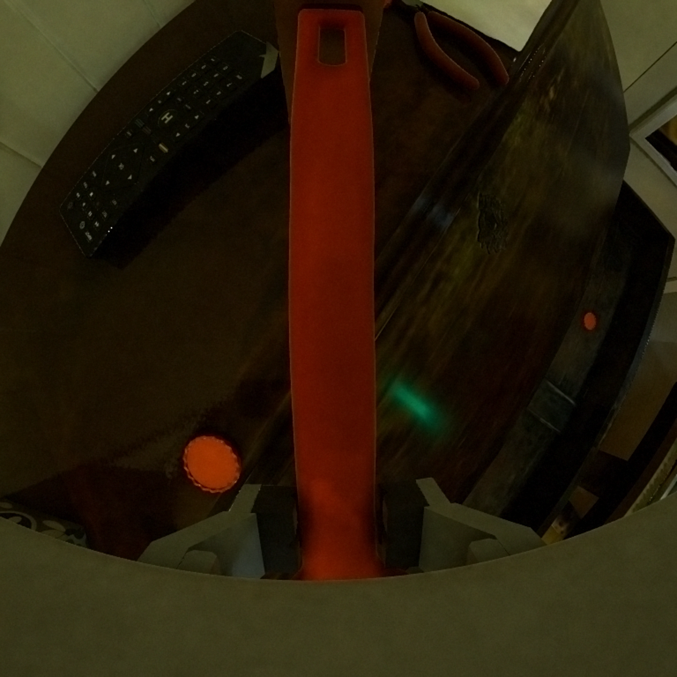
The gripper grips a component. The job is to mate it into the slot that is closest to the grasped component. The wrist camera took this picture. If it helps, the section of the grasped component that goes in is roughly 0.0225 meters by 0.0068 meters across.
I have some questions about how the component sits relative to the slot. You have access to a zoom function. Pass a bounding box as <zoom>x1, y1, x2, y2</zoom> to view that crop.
<zoom>230, 0, 460, 230</zoom>
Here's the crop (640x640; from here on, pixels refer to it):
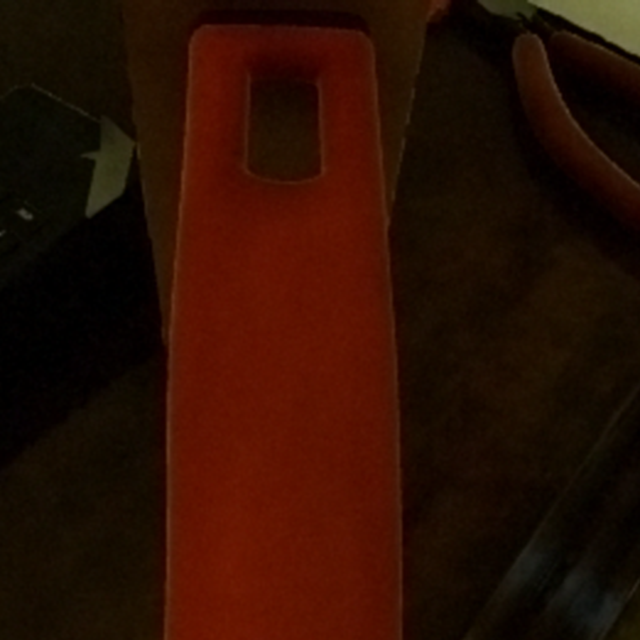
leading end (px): [281, 36]
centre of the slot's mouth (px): [279, 31]
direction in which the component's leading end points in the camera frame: [-0.02, -1.00, 0.01]
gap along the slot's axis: 7.7 mm
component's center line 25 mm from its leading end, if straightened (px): [284, 152]
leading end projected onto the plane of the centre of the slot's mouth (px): [280, 7]
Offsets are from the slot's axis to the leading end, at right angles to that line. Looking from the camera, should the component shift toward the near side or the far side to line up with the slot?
Far side
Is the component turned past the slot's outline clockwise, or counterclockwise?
clockwise
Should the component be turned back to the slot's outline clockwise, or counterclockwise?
counterclockwise
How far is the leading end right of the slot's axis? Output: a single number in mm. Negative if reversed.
0.3
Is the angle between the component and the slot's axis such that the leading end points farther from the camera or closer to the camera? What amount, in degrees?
0.6 deg closer
